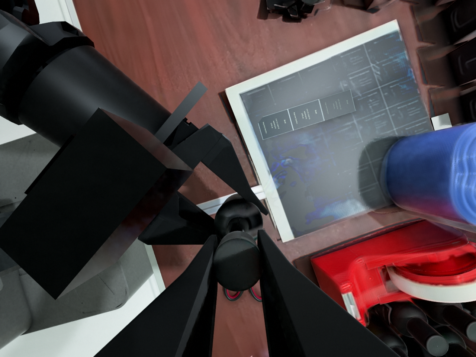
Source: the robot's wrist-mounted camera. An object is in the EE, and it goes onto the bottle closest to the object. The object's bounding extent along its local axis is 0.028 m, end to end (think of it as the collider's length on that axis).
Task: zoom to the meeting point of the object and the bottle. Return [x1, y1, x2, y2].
[200, 200, 300, 300]
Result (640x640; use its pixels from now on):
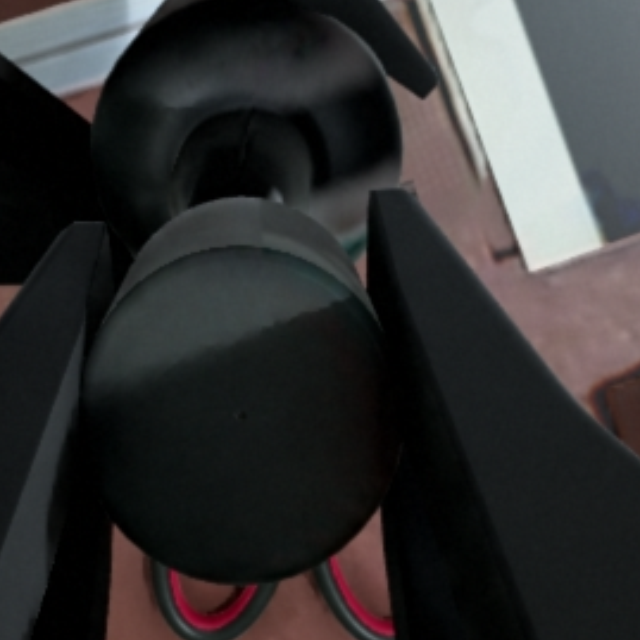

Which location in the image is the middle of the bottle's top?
(233, 231)

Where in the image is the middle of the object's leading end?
(243, 324)

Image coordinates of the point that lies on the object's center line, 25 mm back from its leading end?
(240, 403)

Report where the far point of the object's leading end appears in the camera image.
(223, 454)

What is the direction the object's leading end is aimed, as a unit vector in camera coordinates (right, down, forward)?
[0.01, 0.12, 0.99]

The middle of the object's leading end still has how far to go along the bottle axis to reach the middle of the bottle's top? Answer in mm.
10.5 mm

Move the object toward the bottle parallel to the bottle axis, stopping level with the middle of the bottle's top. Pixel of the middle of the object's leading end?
(248, 283)

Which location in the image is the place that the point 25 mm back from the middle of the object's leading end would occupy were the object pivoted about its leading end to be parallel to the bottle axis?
(225, 460)

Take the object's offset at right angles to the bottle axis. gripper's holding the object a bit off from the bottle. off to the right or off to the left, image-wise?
to the right

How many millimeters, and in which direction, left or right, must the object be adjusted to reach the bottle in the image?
2.1 mm, left

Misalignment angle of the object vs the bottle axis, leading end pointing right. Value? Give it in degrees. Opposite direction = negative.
-1.0

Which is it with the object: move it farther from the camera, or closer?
Move it closer to the camera, 4.4 mm.

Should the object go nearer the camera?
Yes

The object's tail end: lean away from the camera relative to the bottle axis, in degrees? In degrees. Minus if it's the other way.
-8.7

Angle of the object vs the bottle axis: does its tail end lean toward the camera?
Yes
